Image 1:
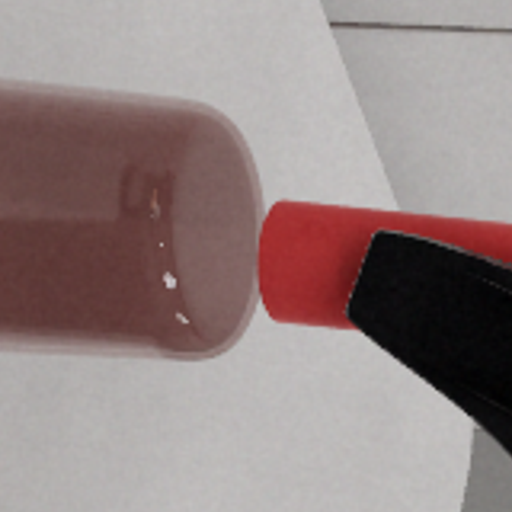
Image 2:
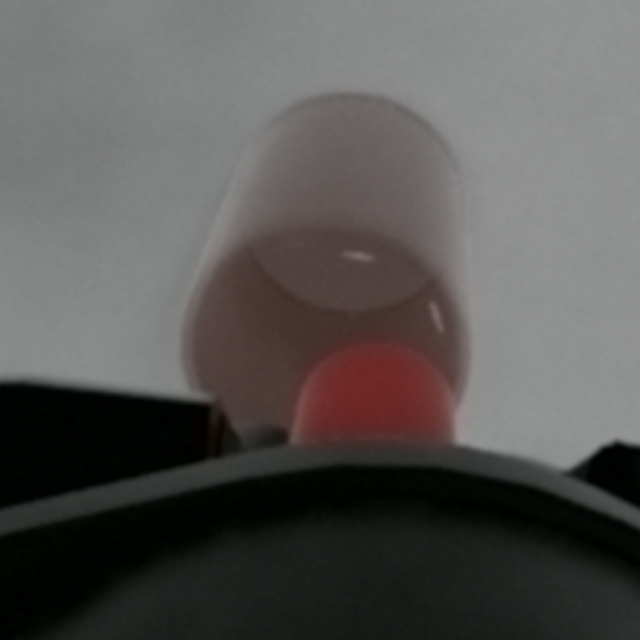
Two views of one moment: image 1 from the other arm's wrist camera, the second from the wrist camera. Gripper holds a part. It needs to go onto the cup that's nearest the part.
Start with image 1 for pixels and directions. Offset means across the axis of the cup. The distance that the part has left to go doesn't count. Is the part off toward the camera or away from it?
toward
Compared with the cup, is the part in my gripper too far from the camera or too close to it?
It's too close to the camera.
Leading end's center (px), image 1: (279, 261)
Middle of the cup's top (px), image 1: (224, 235)
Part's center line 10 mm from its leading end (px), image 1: (322, 265)
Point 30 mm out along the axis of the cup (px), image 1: (348, 245)
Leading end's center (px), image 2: (376, 411)
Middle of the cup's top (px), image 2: (323, 372)
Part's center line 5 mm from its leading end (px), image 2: (375, 425)
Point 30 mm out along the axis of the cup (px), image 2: (308, 460)
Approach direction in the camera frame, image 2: [0.03, -0.51, 0.86]
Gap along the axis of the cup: 17.6 mm
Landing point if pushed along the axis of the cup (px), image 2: (379, 363)
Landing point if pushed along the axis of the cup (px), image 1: (205, 255)
